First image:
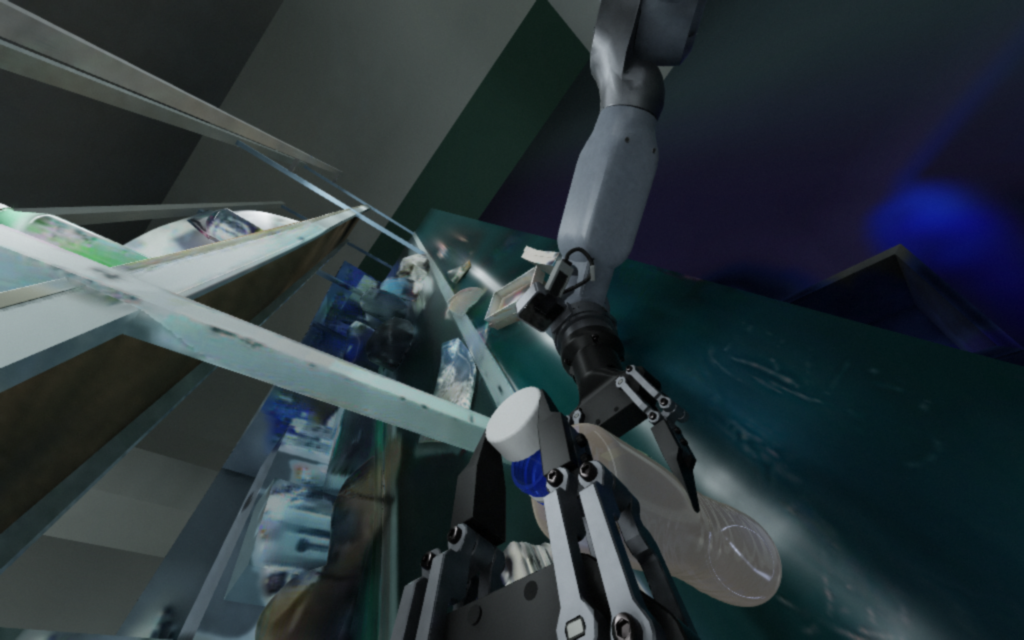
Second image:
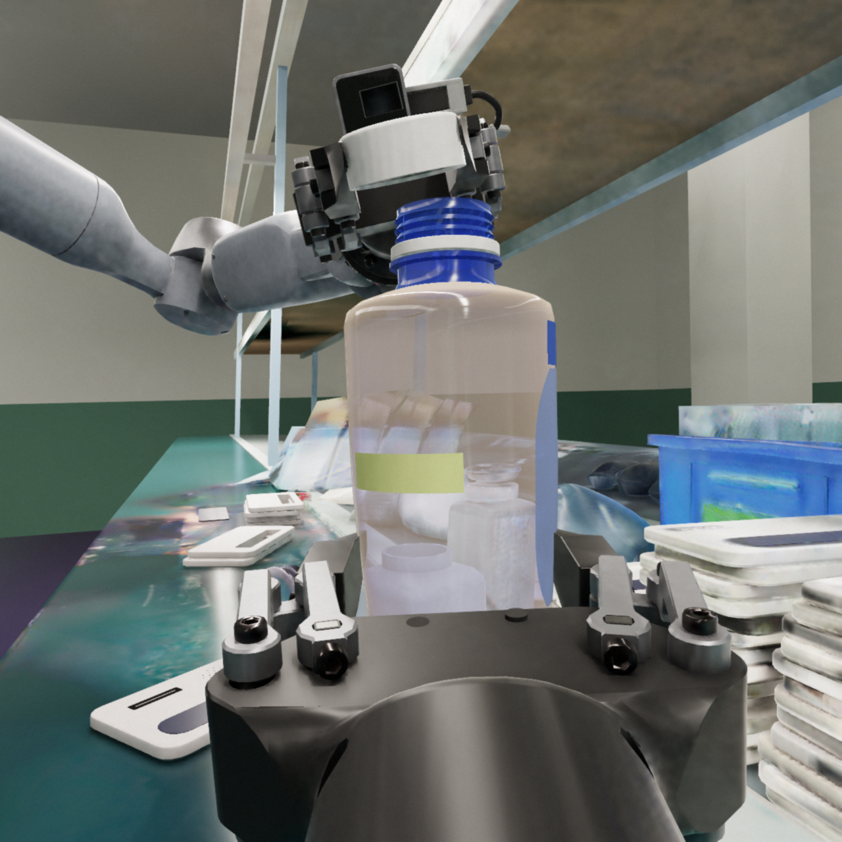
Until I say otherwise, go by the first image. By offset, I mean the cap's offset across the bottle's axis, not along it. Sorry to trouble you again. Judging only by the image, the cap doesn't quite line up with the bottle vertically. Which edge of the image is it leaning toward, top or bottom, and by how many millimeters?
Top, 12.6 mm

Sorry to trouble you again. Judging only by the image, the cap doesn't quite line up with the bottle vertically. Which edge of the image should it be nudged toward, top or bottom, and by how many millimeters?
Bottom, 12.6 mm

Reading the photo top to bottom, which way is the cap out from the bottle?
Toward the top

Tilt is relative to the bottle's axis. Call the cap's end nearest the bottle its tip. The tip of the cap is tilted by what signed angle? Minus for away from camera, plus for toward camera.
+4.7°

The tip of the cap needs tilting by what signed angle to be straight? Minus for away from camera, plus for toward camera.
-4.7°

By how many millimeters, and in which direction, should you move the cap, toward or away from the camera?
2.5 mm away from the camera

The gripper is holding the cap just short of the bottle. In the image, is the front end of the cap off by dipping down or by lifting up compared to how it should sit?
down

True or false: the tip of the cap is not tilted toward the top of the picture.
True

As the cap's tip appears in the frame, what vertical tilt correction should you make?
Tip tilted up
